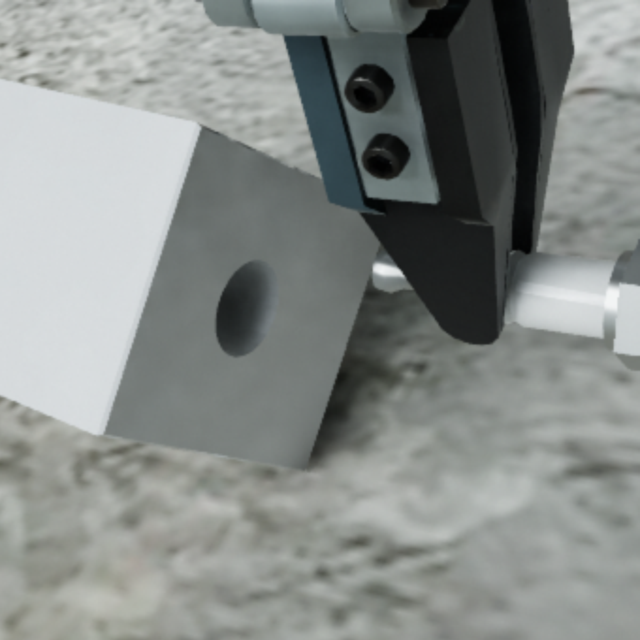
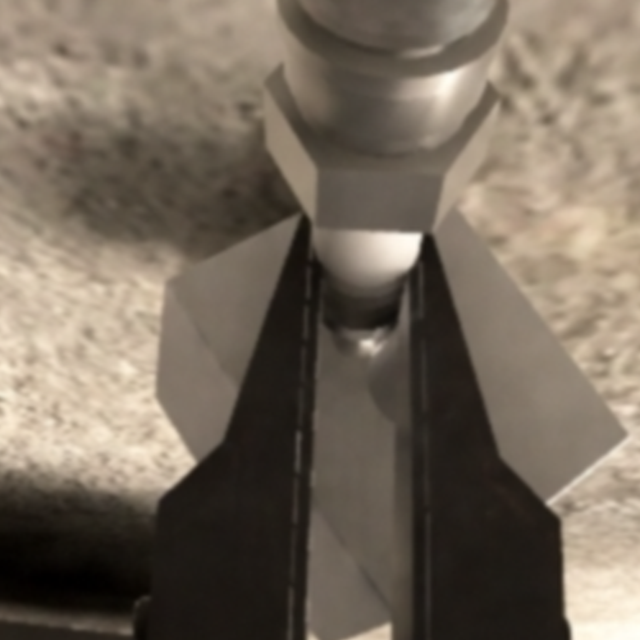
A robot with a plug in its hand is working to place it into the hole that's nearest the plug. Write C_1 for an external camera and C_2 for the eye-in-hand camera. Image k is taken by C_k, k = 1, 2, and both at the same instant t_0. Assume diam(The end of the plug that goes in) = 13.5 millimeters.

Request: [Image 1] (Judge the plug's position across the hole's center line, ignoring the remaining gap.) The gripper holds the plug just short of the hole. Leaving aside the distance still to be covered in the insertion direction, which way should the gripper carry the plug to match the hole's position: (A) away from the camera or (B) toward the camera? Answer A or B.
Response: B

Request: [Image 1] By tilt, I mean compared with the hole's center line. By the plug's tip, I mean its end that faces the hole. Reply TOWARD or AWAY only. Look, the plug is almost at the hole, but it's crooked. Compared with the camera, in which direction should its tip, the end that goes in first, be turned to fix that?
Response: AWAY

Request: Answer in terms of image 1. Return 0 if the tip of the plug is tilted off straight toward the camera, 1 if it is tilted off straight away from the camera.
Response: 0

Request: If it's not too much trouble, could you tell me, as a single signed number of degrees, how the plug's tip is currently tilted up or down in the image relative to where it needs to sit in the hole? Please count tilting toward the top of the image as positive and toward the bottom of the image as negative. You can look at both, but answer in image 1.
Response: -8°

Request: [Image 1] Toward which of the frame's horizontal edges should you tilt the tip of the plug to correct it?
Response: Toward the top edge

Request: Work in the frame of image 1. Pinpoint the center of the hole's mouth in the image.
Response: (247, 308)

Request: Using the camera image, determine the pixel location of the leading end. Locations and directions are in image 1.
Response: (380, 269)

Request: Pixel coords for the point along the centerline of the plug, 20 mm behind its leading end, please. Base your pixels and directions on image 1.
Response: (515, 287)

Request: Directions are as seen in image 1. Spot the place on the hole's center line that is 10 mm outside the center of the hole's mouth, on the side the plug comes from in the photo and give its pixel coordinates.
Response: (301, 325)

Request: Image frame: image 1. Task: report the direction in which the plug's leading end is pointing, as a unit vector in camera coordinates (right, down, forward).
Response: [-0.81, -0.16, 0.56]

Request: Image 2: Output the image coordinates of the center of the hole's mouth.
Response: (419, 381)

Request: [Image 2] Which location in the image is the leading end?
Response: (356, 337)

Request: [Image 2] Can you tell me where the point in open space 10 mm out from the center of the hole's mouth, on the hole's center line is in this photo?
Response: (442, 353)

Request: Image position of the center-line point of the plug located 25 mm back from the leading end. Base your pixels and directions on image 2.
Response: (368, 222)

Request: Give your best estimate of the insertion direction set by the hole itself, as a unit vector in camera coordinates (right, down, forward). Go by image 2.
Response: [-0.27, 0.43, 0.86]

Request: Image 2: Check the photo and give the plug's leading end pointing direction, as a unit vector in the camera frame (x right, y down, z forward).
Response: [-0.08, 0.47, 0.88]

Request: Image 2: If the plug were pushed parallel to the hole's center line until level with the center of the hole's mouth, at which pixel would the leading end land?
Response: (329, 384)

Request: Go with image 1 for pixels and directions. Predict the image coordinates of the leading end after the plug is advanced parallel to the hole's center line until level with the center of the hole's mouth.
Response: (292, 245)
